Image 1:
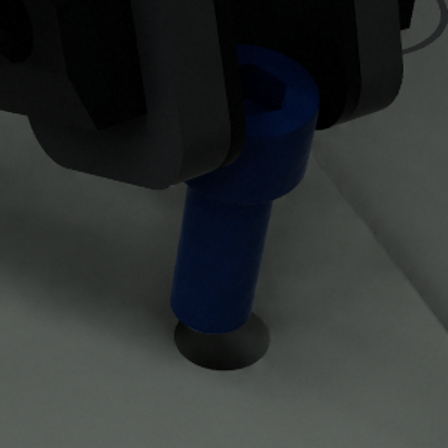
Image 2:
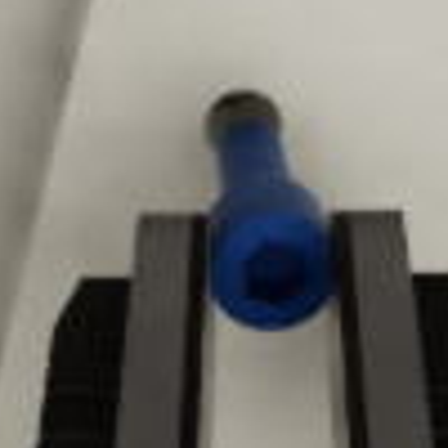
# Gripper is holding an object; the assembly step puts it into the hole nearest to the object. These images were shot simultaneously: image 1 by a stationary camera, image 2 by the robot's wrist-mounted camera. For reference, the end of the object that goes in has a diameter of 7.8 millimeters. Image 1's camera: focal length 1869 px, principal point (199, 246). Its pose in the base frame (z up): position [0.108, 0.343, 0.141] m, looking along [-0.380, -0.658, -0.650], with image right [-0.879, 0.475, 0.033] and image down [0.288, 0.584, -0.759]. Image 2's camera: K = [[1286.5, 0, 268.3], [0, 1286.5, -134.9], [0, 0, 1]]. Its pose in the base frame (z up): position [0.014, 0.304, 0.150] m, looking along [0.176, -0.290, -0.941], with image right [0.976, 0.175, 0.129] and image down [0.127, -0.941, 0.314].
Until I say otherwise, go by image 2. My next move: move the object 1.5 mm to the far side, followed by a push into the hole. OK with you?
Not yet. That move goes the wrong way. Swing the object's rear end 6 deg to the far side, pivoting on its leading end. Move the object 1.5 mm to the near side. Then push it straight in.
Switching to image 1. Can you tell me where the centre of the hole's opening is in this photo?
(222, 335)
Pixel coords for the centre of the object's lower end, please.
(210, 306)
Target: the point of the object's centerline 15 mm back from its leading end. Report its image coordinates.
(230, 190)
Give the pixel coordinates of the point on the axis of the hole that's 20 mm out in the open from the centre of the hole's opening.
(231, 169)
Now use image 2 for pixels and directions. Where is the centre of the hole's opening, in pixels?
(242, 126)
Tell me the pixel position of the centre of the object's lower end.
(249, 150)
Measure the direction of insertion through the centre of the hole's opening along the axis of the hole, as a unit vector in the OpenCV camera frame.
[-0.13, -0.31, 0.94]
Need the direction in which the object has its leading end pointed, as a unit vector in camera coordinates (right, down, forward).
[-0.10, -0.21, 0.97]
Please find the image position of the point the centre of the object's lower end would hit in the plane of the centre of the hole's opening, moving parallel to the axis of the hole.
(246, 137)
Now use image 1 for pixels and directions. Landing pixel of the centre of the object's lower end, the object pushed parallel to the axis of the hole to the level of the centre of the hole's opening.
(209, 328)
